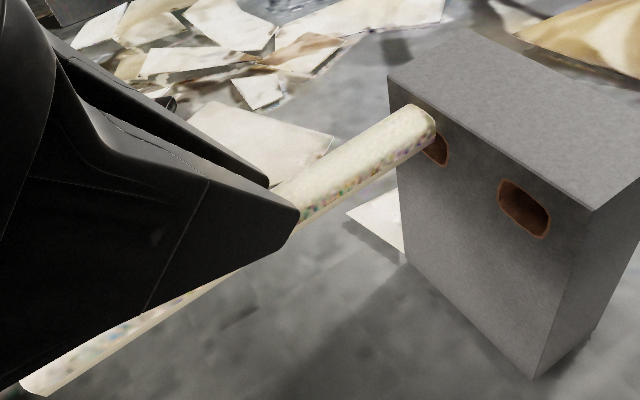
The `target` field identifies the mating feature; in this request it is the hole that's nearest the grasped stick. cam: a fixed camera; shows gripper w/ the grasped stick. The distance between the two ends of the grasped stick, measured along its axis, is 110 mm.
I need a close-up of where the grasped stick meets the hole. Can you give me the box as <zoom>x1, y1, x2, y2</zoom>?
<zoom>310, 10, 530, 230</zoom>
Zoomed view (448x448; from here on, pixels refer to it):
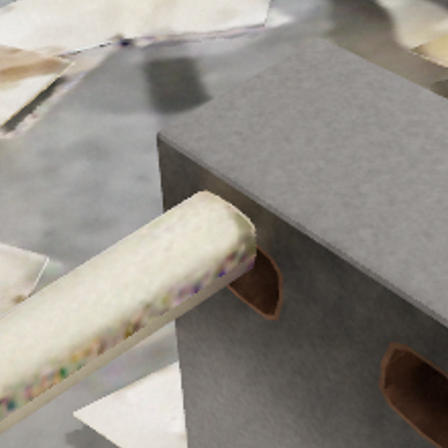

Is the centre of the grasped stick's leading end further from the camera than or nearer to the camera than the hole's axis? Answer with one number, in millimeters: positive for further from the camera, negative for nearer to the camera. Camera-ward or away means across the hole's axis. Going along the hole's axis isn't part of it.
-4

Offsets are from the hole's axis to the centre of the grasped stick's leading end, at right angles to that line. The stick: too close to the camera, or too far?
Too close

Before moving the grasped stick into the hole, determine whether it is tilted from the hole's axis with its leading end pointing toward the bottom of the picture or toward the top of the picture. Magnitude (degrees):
1° up
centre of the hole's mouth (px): (242, 267)
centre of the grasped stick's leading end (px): (233, 224)
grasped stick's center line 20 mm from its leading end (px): (112, 302)
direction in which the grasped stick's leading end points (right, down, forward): [0.81, -0.53, 0.25]

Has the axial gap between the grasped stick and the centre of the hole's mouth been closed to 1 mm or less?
yes
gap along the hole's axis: 0 mm
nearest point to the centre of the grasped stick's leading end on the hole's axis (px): (242, 267)
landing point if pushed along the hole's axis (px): (234, 224)
